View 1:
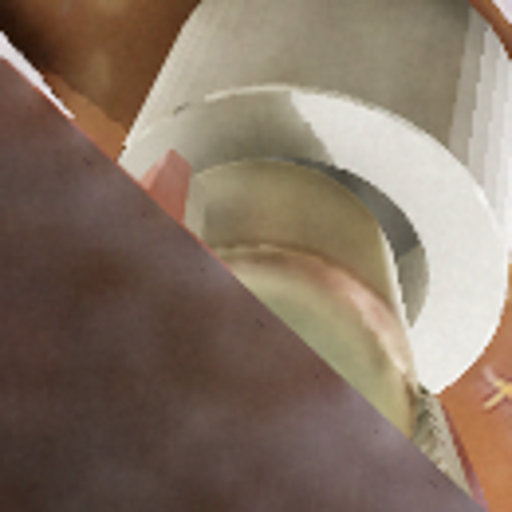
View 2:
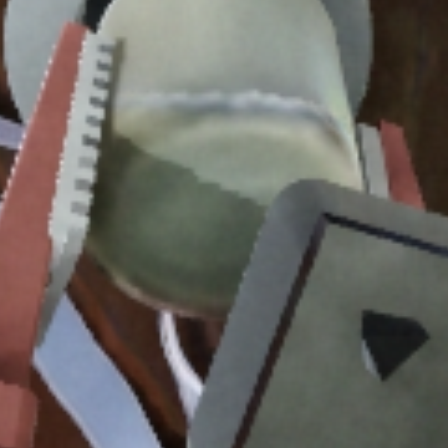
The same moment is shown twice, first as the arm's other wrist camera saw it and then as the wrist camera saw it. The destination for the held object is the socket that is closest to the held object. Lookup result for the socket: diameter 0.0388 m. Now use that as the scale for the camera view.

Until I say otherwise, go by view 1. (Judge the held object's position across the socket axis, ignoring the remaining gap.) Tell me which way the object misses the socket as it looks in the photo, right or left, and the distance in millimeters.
Left, 4.0 millimeters
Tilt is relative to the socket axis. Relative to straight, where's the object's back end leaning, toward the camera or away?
It's leaning toward the camera.
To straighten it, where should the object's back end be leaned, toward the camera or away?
It should be leaned away from the camera.
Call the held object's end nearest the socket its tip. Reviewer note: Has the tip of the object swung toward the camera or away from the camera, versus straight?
The tip has swung 20° away from the camera.
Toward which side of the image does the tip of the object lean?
Left
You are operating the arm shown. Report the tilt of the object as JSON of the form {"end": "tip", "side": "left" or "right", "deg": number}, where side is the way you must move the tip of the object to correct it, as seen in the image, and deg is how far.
{"end": "tip", "side": "right", "deg": 5}
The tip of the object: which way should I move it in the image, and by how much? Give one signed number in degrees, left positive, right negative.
-5°
